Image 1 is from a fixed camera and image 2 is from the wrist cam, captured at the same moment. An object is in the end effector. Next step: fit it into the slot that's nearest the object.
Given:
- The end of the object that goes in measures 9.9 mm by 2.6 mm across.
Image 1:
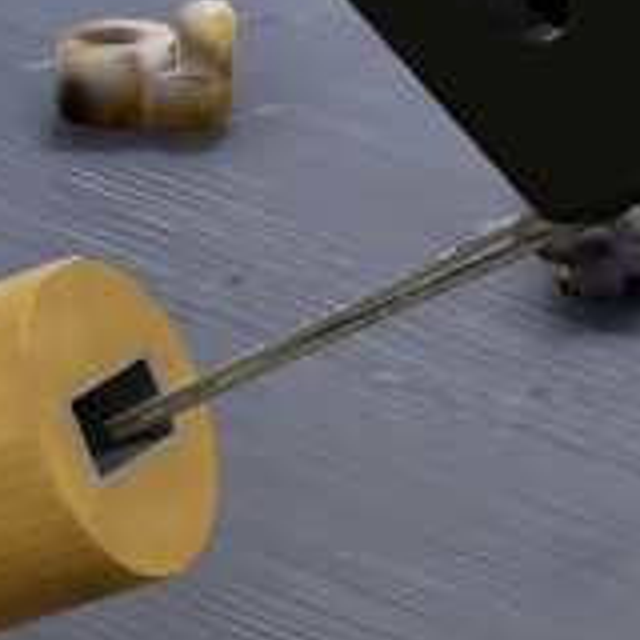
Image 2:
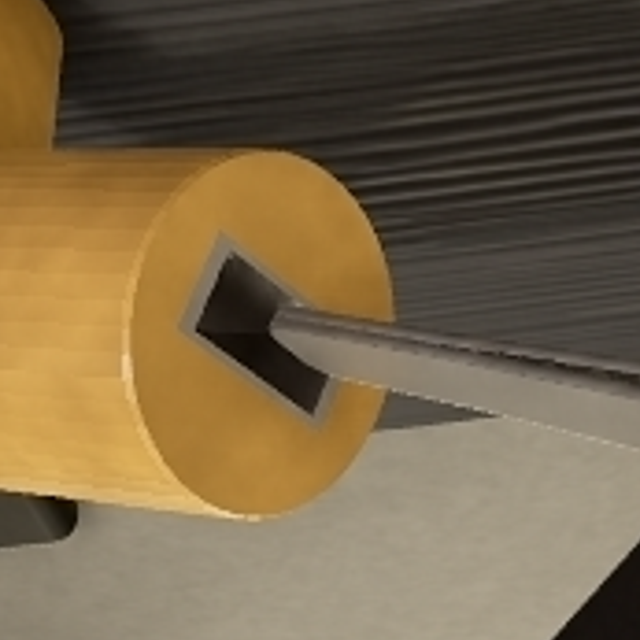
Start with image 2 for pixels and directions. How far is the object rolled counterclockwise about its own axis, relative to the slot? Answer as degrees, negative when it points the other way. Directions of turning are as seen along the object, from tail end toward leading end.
-2
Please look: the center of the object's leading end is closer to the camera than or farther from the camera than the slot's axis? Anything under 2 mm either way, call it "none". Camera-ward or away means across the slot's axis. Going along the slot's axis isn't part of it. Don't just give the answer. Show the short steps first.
Image 2: leading end at (292, 338), slot at (272, 334)
Image 1: leading end at (123, 426), slot at (122, 417)
Let g be the gap along the axis, d the offset away from image 2's camera, and s the offset downward in image 2
s ≈ 0.2 mm
In image 2 it looks 1.5 mm out along the axis: 0.71 g + 0.7 d = 1.5
In image 1 it looks -0.2 mm out along the axis: 0.86 g - 0.43 d - 0.28 s = -0.2
Solving: g = 0.6 mm, d = 1.5 mm
So: none
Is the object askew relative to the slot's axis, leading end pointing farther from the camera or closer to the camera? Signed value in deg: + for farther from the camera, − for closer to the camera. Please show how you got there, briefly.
Leading end at (292, 338)
30 mm back along its center line: (596, 398)
If it were straight, that would be at (613, 356)
The difference has a component of 12.7 px closer to the camera
At about 8.49 px/mm, that's 12.7 / 8.49 = 1.5 mm
Its tail end leans asin(1.5 / 30) = 3° that way, so its leading end points farther from the camera
So: 3
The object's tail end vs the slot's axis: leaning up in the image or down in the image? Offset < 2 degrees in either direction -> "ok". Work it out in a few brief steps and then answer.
Leading end at (292, 338)
30 mm back along its center line: (596, 398)
If it were straight, that would be at (613, 356)
The difference has a component of 42.8 px down in the image
At about 14.62 px/mm, that's 42.8 / 14.62 = 2.9 mm
Its tail end leans asin(2.9 / 30) = 6° that way, so its leading end points up in the image
So: down
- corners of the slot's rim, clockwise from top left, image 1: (69, 402), (144, 356), (175, 431), (100, 478)
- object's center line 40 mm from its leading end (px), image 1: (501, 246)
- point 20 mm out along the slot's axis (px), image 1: (319, 352)
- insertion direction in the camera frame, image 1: [-0.82, 0.26, 0.50]
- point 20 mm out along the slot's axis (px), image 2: (478, 346)
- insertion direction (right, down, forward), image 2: [-0.85, -0.04, 0.52]
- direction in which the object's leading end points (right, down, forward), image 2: [-0.82, -0.14, 0.56]
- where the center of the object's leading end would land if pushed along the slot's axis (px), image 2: (286, 337)
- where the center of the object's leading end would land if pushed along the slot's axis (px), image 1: (117, 428)
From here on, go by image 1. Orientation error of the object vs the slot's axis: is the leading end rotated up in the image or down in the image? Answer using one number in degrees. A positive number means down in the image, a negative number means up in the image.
6
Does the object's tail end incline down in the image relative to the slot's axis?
no
